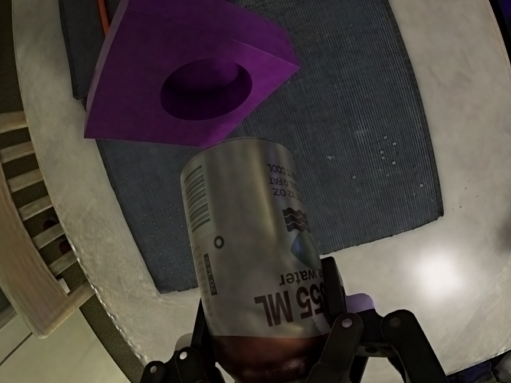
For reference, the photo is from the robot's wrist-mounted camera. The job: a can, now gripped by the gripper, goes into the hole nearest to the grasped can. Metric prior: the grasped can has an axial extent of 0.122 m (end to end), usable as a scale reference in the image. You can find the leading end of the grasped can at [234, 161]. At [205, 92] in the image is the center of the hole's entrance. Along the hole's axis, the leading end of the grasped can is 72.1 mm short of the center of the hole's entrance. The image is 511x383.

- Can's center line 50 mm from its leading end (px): [252, 242]
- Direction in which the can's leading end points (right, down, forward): [-0.26, -0.93, 0.24]
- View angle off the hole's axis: 50°
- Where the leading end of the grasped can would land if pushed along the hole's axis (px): [216, 73]
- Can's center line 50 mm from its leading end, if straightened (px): [253, 243]

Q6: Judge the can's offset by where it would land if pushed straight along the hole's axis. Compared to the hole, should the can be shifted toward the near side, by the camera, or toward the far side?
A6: Toward the far side, 18.9 mm.

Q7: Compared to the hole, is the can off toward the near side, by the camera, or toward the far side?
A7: Toward the near side, 18.9 mm.

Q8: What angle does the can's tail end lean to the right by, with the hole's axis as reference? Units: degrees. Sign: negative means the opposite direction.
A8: -1

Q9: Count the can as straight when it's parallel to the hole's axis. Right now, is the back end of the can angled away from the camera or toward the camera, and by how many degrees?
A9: Toward the camera, 4 degrees

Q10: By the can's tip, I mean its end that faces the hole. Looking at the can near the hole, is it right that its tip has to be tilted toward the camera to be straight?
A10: Yes

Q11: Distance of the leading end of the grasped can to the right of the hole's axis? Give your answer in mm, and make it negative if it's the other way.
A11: 10.4

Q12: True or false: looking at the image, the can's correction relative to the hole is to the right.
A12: False
